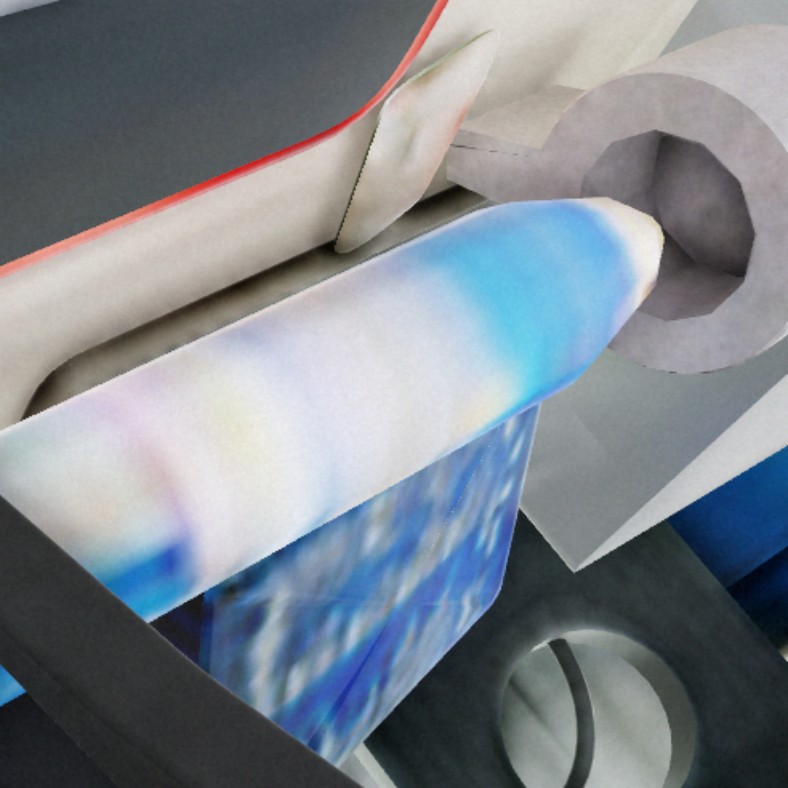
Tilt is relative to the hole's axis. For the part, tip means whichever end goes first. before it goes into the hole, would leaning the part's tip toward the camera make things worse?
yes

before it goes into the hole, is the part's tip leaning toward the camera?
yes
